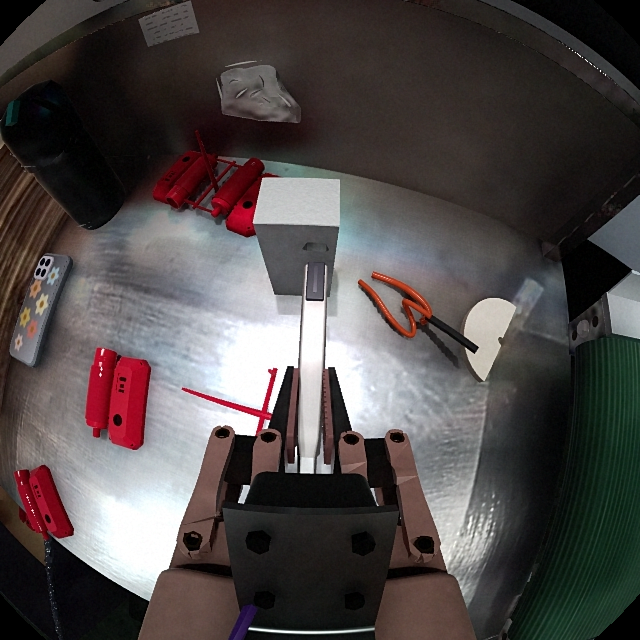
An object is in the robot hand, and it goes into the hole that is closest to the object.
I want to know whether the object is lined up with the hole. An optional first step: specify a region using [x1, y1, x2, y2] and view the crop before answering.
[240, 220, 360, 340]
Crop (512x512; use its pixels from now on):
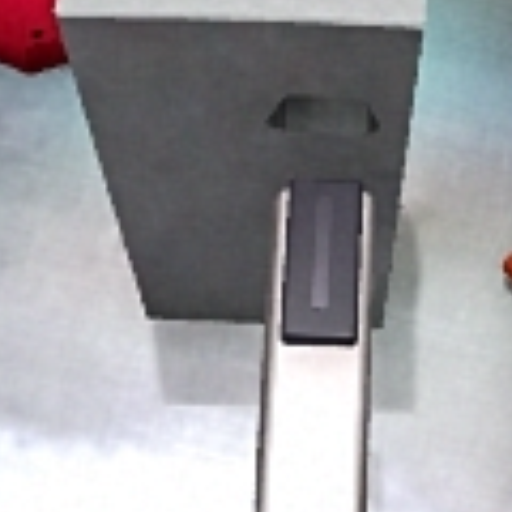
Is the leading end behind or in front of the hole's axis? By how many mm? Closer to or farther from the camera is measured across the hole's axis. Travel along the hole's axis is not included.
2.4 mm behind
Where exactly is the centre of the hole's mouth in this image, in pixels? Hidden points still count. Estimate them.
(323, 115)
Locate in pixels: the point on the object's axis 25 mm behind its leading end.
(317, 331)
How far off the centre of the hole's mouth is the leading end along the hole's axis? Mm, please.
12.8 mm
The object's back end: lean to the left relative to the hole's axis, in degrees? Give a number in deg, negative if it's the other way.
0
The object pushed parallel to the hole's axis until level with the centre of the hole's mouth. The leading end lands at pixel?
(328, 123)
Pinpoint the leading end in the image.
(324, 190)
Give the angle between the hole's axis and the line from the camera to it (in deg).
58
